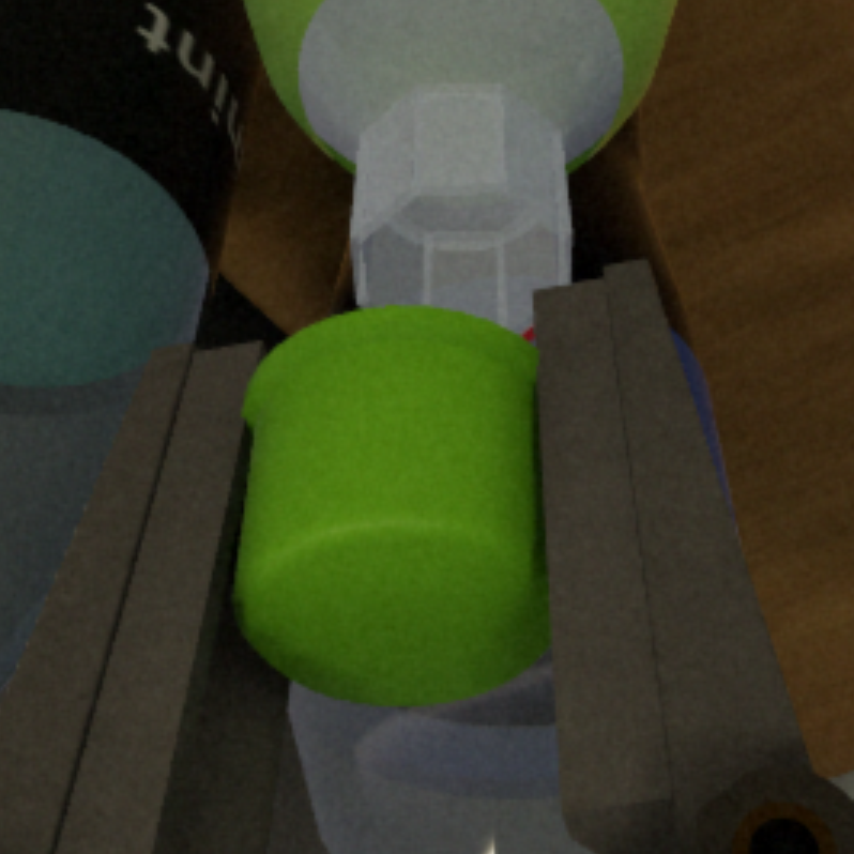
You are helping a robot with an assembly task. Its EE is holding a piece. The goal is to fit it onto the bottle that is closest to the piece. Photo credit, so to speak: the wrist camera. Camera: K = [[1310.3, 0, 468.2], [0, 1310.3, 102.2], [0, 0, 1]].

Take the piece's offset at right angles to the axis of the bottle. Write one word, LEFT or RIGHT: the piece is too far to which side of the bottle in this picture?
LEFT
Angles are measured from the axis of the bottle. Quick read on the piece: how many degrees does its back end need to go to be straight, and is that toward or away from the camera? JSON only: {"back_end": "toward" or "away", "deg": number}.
{"back_end": "toward", "deg": 2}
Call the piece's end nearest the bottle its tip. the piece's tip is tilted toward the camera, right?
yes
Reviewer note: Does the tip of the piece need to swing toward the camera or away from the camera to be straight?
The tip needs to swing 2° away from the camera.
